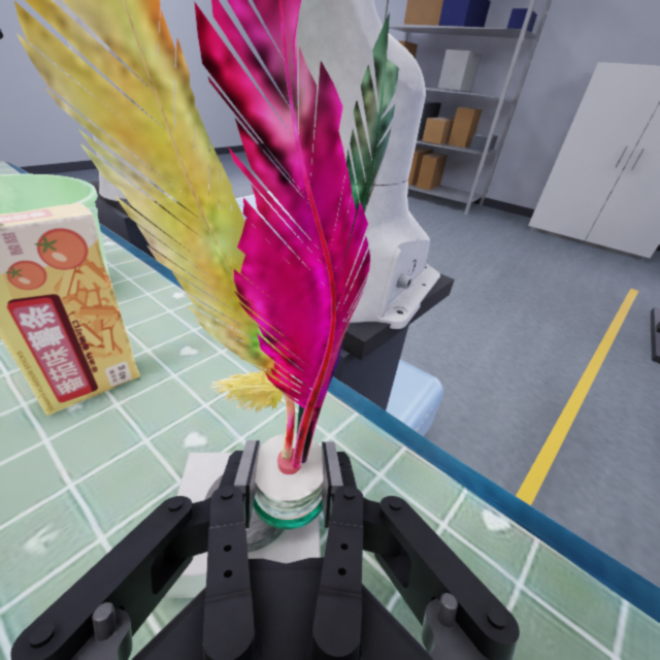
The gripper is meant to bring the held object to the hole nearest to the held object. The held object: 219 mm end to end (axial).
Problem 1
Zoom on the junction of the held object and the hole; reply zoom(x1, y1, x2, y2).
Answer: zoom(130, 260, 470, 600)
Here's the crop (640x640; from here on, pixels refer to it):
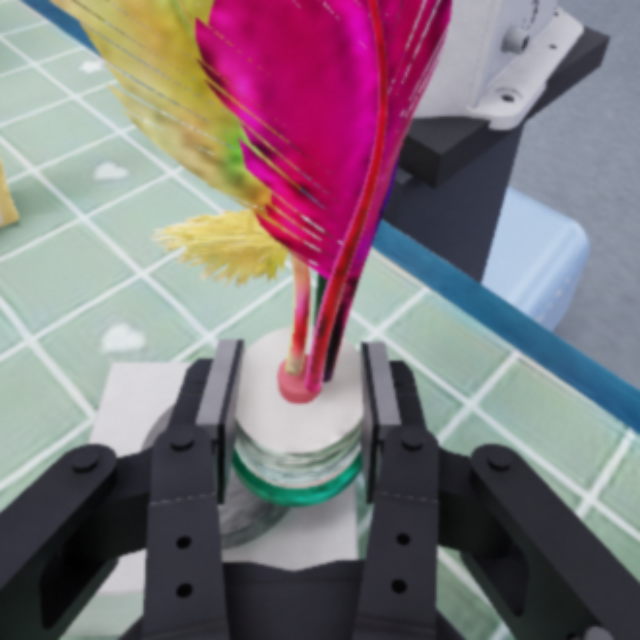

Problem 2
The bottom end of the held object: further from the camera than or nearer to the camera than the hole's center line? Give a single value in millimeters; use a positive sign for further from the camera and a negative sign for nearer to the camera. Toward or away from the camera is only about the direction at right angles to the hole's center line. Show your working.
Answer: Lower end at (300,432), hole at (224,457)
Gap along the axis ≈ 17.1 mm
Pushed straight in, it lands at (299,462)
Its miss has a component of 13.4 px nearer to the camera
Scale that way ≈ 3.22 px/mm
Offset = 13.4 / 3.22 = 4.2 mm
So: -4.2

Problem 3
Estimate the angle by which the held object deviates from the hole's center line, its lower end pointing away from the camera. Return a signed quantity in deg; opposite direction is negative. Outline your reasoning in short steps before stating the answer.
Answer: If it were straight, the held object would be seen about 29° from end-on
It's seen about 28° from end-on
Its upper end leans 29 - 28 = 1° nearer to the camera, so its lower end points further from the camera
So: 1

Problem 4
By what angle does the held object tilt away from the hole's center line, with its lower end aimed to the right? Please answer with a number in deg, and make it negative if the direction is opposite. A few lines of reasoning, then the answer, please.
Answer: Lower end at (300,432)
50 mm back along its center line: (300,326)
If it were straight, that would be at (304,324)
The difference has a component of 4.2 px to the left
At about 4.09 px/mm, that's 4.2 / 4.09 = 1.0 mm
Its upper end leans asin(1.0 / 50) = 1° that way, so its lower end points to the right
So: 1

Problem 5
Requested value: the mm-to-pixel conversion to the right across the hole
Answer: 3.4

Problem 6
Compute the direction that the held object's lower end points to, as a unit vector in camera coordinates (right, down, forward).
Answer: [-0.07, 0.80, 0.60]
